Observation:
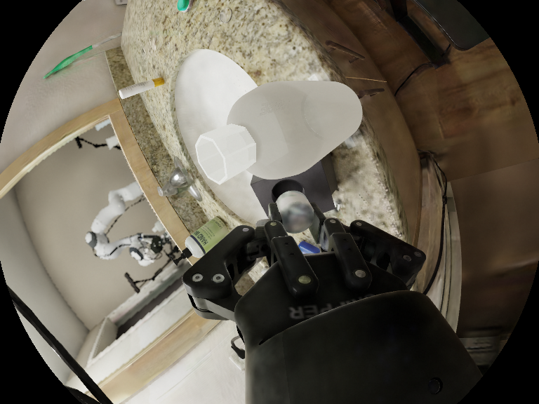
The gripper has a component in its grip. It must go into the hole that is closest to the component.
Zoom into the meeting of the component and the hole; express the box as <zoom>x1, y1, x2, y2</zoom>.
<zoom>250, 150, 350, 250</zoom>
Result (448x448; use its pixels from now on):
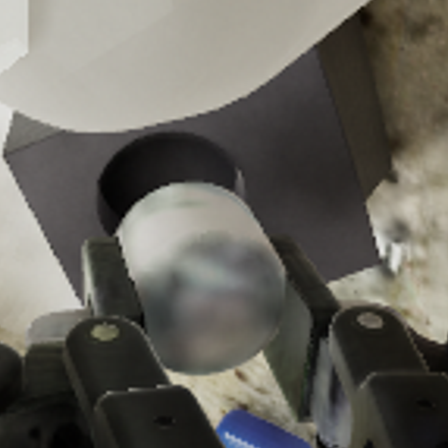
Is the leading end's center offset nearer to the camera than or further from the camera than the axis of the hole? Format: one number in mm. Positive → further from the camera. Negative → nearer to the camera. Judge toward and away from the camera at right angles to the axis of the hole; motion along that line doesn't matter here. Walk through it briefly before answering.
Leading end at (187, 253), hole at (170, 200)
Gap along the axis ≈ 20.4 mm
Pushed straight in, it lands at (180, 203)
Its miss has a component of 4.9 px further from the camera
Scale that way ≈ 3.98 px/mm
Offset = 4.9 / 3.98 = 1.2 mm
=> 1.2
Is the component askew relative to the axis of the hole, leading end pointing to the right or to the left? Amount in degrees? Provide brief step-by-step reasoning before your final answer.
Leading end at (187, 253)
20 mm back along its center line: (207, 303)
If it were straight, that would be at (194, 312)
The difference has a component of 13.6 px to the right
At about 5.51 px/mm, that's 13.6 / 5.51 = 2.5 mm
Its tail end leans asin(2.5 / 20) = 7° that way, so its leading end points to the left
=> 7° left
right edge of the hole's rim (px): (245, 191)
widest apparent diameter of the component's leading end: 152 px
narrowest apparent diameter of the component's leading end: 133 px
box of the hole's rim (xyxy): [95, 131, 244, 263]
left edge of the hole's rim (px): (96, 209)
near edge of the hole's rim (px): (161, 131)
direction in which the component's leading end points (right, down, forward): [-0.08, -0.43, 0.90]
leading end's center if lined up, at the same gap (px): (176, 249)
